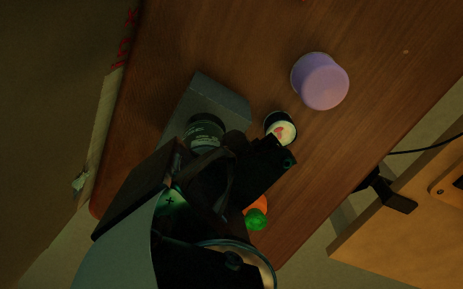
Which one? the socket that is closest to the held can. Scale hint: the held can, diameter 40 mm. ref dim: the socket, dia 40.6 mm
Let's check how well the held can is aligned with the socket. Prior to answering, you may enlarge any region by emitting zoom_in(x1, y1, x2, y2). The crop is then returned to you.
zoom_in(160, 70, 260, 170)
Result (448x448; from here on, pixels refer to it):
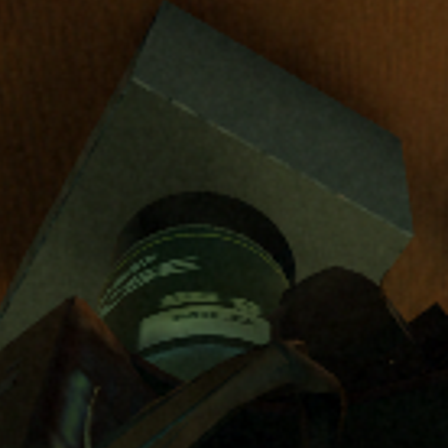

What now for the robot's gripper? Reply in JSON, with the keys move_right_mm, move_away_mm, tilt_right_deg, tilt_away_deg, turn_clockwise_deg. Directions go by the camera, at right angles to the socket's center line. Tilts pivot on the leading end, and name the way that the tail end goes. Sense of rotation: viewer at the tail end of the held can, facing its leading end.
{"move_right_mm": -0.4, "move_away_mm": 2.1, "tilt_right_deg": -4, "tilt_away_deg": 14, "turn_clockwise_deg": 0}
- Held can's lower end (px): [197, 321]
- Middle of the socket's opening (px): [203, 276]
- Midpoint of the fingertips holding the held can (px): [207, 428]
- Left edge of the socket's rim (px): [110, 258]
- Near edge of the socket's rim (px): [219, 193]
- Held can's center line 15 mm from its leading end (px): [198, 345]
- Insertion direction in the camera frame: [0.01, -0.52, 0.86]
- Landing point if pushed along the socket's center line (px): [206, 268]
